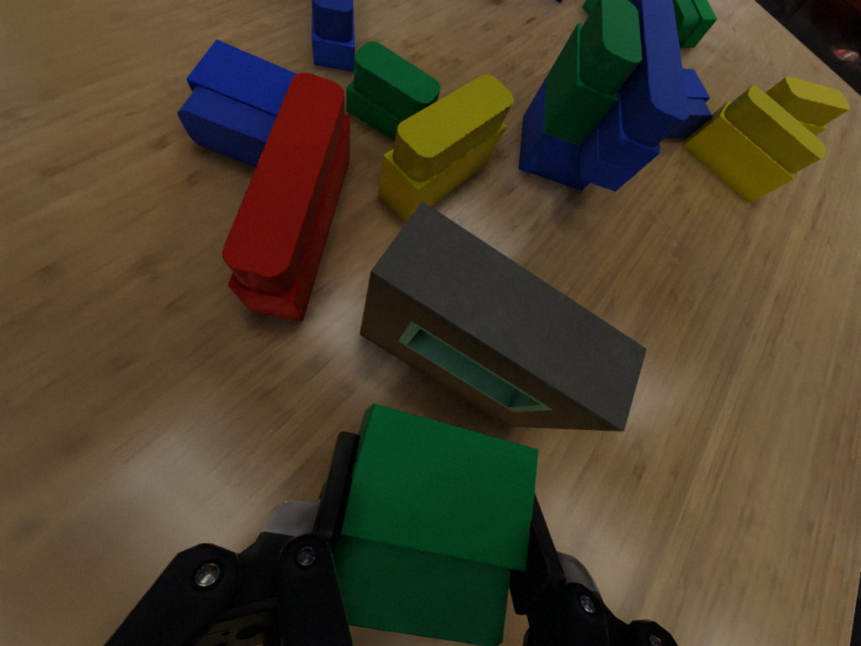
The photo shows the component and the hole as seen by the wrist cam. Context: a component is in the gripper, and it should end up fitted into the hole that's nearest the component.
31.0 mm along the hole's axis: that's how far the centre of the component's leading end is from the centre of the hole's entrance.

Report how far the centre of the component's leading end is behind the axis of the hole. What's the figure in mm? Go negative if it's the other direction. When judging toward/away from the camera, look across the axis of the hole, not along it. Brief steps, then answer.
Leading end at [446, 428], hole at [468, 372]
Gap along the axis ≈ 31.0 mm
Pushed straight in, it lands at [479, 361]
Its miss has a component of 14.1 px toward the viewer
Scale that way ≈ 0.69 px/mm
Offset = 14.1 / 0.69 = 20.4 mm
Answer: -20.4
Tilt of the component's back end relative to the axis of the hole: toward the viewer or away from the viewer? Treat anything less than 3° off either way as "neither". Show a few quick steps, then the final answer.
If it were straight, the component would be seen about 83° from end-on
It's seen about 85° from end-on
Its back end leans 85 - 83 = 2° away from the viewer, so its leading end points toward the viewer
Answer: neither
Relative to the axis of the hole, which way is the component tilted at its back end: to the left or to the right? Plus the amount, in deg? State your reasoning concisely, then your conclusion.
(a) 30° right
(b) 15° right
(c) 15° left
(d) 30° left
Leading end at [446, 428]
50 mm back along its center line: [415, 581]
If it were straight, that would be at [378, 565]
The difference has a component of 40.6 px to the right
At about 3.09 px/mm, that's 40.6 / 3.09 = 13.1 mm
Its back end leans asin(13.1 / 50) = 15° that way, so its leading end points to the left
Answer: b
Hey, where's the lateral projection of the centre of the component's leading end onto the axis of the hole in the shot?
[439, 430]
